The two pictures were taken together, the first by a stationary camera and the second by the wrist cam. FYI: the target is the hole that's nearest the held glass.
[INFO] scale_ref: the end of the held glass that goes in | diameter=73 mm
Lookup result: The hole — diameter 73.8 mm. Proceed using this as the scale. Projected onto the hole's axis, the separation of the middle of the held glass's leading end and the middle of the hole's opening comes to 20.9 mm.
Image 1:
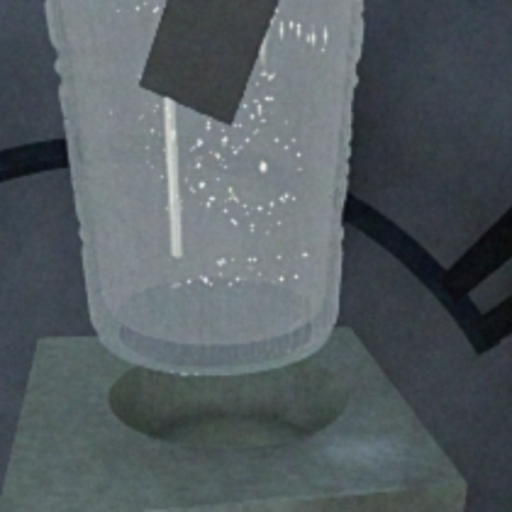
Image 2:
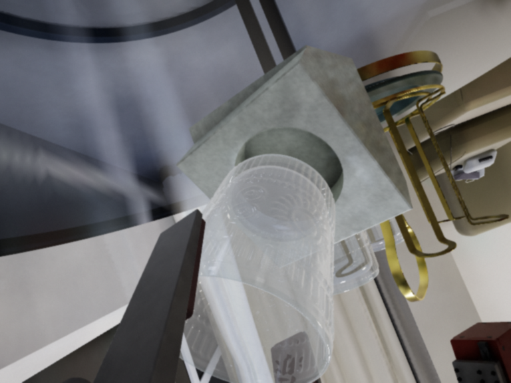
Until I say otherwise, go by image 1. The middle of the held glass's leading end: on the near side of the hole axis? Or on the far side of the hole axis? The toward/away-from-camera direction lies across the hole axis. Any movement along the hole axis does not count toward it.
near side

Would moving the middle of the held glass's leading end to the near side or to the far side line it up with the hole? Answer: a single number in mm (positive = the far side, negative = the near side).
2.1

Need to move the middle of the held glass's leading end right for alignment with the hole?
yes

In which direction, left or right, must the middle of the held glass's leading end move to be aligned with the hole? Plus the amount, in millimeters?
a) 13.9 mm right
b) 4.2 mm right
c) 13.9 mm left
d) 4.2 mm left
b
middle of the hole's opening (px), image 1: [231, 391]
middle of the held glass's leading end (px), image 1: [217, 331]
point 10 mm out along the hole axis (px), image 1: [231, 362]
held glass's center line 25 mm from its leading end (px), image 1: [216, 250]
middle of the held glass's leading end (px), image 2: [277, 200]
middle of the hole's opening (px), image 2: [286, 178]
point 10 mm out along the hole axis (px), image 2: [284, 186]
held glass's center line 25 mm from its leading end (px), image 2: [269, 226]
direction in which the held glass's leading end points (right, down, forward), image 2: [0.24, -0.56, 0.79]
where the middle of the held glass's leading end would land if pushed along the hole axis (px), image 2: [283, 183]
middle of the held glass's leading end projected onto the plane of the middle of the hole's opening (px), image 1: [217, 394]

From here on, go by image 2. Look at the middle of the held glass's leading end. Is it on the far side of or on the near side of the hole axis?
far side

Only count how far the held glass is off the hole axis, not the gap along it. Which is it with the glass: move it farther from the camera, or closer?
Move it closer to the camera, 4.6 mm.
